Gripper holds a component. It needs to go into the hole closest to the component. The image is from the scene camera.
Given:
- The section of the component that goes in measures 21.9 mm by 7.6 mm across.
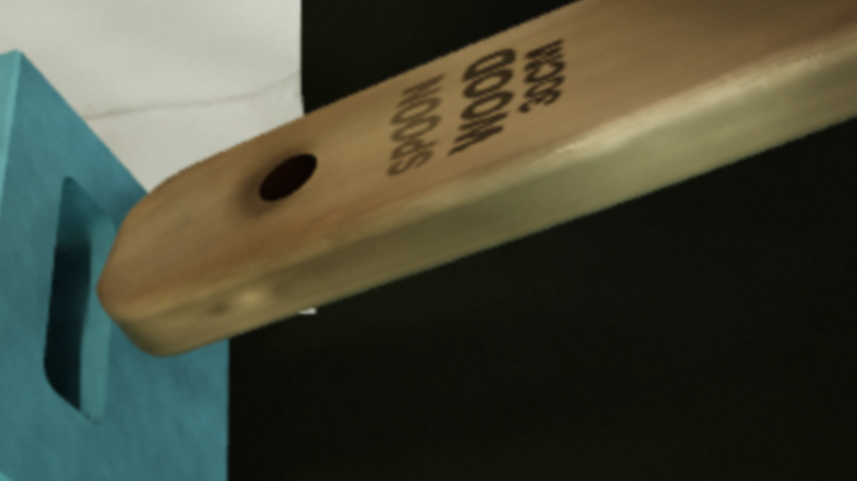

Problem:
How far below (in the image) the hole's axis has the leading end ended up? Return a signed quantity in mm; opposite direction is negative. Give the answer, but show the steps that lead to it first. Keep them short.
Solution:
Leading end at (121, 281), hole at (82, 295)
Gap along the axis ≈ 4.2 mm
Pushed straight in, it lands at (84, 293)
Its miss has a component of 1.3 px up in the image
Scale that way ≈ 10.35 px/mm
Offset = 1.3 / 10.35 = 0.1 mm
Final answer: -0.1
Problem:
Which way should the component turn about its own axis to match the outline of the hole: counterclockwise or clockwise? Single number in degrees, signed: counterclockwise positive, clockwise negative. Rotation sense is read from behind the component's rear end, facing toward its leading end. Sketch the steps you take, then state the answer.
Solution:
Across its leading end, its midline runs from (100, 256) to (143, 306)
Matched to the hole, that would run from (98, 263) to (144, 299)
So it's rolled about 15° clockwise
Final answer: 15
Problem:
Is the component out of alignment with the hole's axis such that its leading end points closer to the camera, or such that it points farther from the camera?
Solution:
Farther
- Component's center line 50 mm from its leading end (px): (597, 93)
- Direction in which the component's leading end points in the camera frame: [-0.85, 0.35, 0.40]
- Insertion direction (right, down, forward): [-0.91, 0.31, 0.28]
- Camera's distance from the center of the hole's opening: 14.6 cm
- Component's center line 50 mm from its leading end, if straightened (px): (622, 120)
